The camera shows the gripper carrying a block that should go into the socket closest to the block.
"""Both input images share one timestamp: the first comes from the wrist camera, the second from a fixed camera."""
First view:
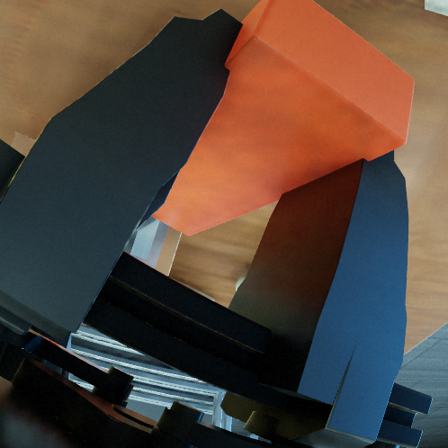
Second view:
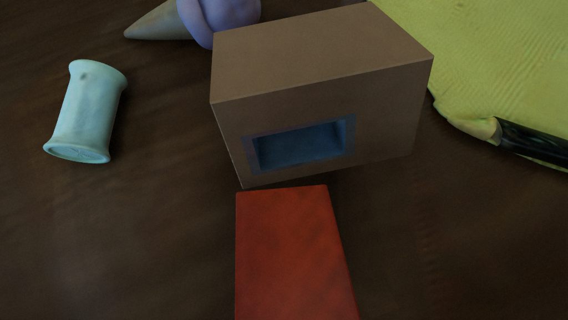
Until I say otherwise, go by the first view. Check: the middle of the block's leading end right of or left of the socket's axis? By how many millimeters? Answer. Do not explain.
Right, 12.2 mm
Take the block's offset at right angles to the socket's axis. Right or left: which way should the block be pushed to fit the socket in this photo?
It should be pushed to the left.
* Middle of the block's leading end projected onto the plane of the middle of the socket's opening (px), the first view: (149, 203)
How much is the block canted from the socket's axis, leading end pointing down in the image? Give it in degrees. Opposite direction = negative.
2
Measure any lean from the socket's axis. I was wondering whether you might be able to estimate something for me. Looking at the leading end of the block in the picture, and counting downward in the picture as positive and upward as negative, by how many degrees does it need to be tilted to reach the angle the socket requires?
-2°
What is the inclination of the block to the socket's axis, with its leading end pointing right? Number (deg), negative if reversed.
-4
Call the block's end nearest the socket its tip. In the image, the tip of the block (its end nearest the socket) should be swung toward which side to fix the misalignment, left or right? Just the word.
right
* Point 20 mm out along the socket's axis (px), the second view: (314, 193)
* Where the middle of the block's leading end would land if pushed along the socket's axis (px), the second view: (277, 173)
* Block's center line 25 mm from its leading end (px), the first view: (187, 174)
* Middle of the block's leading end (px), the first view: (157, 196)
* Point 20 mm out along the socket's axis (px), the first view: (121, 211)
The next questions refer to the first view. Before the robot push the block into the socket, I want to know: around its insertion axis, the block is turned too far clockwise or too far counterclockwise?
Too far clockwise
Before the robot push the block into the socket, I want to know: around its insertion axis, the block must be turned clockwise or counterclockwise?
Counterclockwise
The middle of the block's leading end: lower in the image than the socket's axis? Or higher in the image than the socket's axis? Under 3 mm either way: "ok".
Higher
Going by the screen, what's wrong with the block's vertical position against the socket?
It's high
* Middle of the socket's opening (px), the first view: (111, 221)
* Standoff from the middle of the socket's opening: 11.8 mm
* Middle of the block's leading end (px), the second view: (281, 199)
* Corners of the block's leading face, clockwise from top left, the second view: (235, 191), (326, 183), (322, 207), (240, 215)
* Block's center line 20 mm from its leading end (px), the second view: (289, 259)
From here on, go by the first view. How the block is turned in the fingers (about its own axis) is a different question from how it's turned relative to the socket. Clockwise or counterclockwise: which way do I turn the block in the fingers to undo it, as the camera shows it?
clockwise
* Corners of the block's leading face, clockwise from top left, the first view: (127, 154), (205, 199), (188, 237), (107, 191)
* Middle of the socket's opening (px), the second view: (301, 146)
